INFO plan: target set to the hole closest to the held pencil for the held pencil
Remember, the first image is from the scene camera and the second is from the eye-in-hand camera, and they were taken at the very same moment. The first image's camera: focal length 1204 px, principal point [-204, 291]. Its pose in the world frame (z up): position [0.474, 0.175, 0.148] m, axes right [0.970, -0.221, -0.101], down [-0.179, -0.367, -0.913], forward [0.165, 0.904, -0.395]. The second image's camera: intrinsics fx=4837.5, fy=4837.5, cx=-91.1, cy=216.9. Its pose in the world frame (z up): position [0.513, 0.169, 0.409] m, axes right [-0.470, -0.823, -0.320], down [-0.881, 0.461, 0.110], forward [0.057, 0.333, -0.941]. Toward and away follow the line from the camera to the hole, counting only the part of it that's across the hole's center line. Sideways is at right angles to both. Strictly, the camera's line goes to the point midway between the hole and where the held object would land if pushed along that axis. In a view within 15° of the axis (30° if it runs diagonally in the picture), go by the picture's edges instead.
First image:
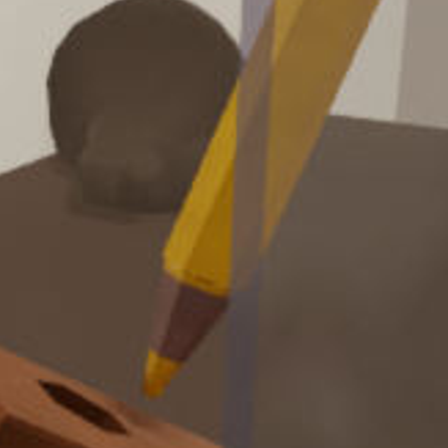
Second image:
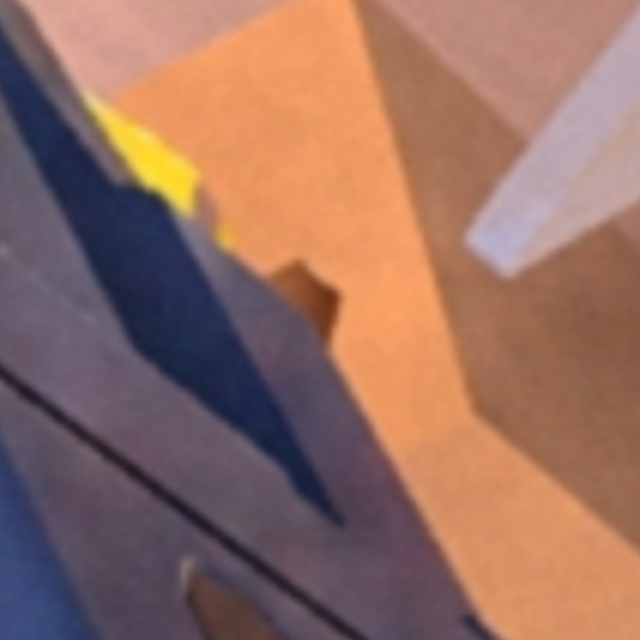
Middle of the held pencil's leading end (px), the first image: [149, 395]
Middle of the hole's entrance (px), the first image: [83, 407]
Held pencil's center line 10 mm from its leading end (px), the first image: [194, 293]
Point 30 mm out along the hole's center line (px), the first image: [275, 97]
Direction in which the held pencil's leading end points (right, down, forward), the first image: [-0.30, 0.90, 0.30]
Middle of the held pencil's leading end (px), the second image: [226, 242]
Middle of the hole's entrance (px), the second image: [282, 324]
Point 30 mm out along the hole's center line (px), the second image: [57, 139]
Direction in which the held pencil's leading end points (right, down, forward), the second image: [0.48, 0.26, 0.84]
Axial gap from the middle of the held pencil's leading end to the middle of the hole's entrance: 3 mm
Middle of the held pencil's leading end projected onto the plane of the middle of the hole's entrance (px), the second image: [248, 260]
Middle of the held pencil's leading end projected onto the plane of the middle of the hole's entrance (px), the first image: [130, 424]
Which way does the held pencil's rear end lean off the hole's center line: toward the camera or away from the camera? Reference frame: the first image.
Toward
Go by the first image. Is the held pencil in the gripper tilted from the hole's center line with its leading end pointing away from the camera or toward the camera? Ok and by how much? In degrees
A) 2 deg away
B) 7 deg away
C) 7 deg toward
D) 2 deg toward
B
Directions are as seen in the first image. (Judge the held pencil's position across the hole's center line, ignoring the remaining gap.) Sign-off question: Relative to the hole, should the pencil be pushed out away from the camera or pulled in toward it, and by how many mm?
In toward the camera, 4 mm
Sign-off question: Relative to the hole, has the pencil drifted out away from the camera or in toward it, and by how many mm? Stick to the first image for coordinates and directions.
Out away from the camera, 4 mm
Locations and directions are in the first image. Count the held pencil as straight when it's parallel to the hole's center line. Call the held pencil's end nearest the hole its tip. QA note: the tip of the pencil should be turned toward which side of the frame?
Left
